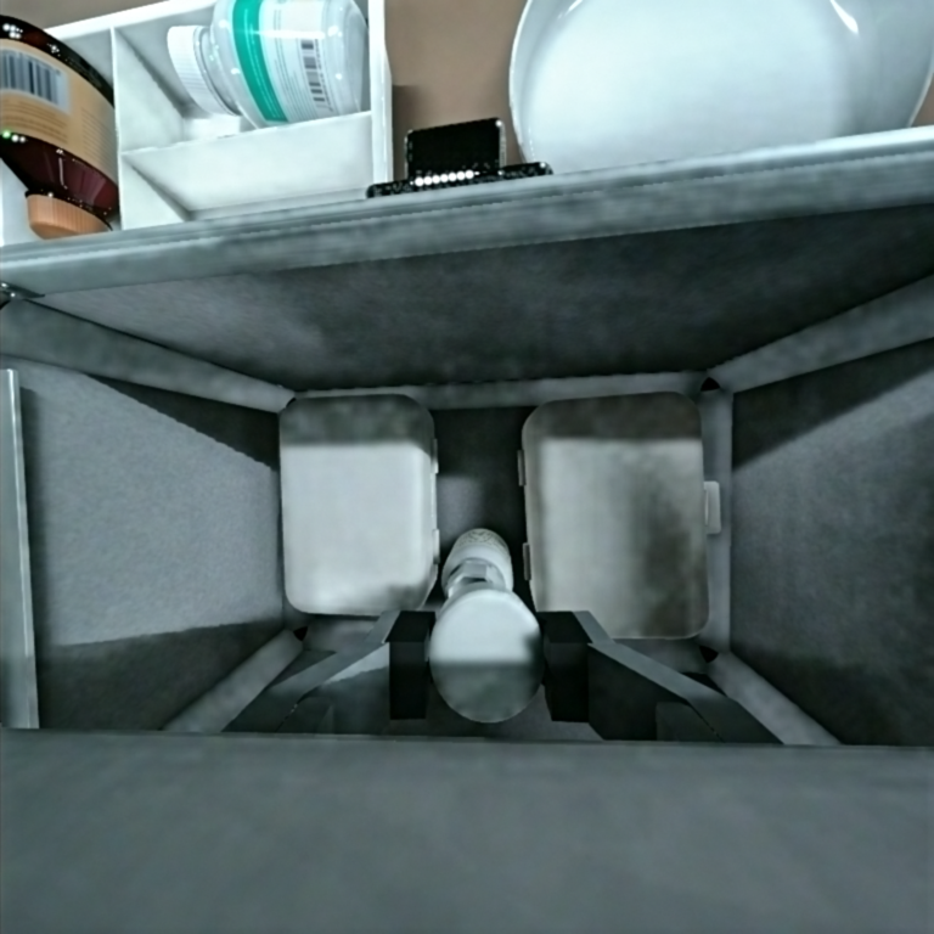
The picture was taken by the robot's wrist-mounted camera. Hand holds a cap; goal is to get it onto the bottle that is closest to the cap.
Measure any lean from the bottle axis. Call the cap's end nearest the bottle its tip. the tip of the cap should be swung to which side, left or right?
right

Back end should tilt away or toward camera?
away

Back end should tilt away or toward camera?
away

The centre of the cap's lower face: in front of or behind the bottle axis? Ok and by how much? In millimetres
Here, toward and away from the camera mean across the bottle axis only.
4.6 mm in front

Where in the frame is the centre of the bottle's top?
(473, 602)

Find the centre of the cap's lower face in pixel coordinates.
(484, 634)

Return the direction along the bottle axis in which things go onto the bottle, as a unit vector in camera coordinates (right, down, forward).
[0.11, -0.03, 0.99]

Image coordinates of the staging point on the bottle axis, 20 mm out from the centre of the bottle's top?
(468, 633)

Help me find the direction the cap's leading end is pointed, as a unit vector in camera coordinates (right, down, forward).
[0.01, 0.24, 0.97]

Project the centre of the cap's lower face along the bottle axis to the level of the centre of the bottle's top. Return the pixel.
(487, 592)

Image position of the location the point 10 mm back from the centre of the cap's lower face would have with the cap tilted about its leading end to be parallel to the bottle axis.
(482, 658)
